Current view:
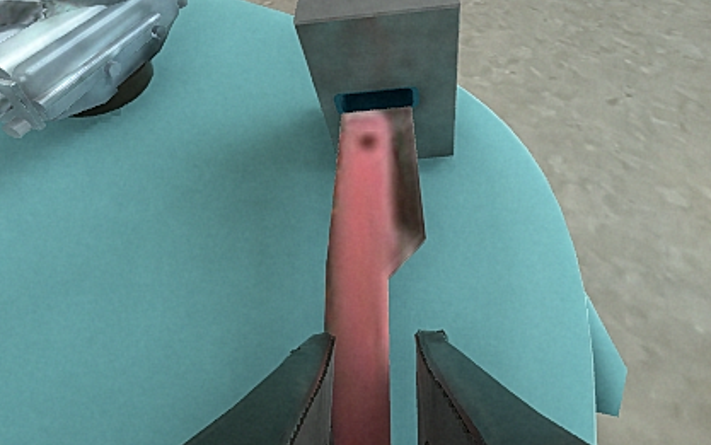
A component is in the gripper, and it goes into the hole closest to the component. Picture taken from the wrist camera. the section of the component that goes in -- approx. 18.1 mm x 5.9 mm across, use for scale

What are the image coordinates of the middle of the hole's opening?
(376, 100)
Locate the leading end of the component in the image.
(376, 112)
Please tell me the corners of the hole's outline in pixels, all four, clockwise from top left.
(338, 95), (412, 87), (414, 106), (342, 113)
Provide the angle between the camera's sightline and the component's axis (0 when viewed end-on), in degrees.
57.1°
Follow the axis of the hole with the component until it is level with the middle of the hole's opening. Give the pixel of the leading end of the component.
(376, 96)
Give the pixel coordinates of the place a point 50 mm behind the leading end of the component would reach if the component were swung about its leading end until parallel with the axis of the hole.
(387, 364)
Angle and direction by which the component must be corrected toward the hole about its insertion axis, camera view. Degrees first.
4.3° counterclockwise
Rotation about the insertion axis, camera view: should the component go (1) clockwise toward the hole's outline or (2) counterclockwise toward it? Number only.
2
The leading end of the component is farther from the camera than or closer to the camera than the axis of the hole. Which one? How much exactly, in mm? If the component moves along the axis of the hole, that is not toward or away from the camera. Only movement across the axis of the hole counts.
closer, 1.7 mm
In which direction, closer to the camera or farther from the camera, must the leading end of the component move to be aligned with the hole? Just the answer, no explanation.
farther
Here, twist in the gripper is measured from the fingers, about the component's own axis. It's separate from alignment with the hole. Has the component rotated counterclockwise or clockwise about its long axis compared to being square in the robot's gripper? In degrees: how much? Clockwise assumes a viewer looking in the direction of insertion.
counterclockwise, 2.9°
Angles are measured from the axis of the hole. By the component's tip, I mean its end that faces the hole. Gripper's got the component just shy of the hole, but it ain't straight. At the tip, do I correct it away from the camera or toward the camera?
Away
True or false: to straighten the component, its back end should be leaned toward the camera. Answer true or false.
true
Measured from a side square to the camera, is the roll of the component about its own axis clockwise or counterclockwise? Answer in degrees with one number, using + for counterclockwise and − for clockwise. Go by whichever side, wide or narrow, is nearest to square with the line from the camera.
0.9
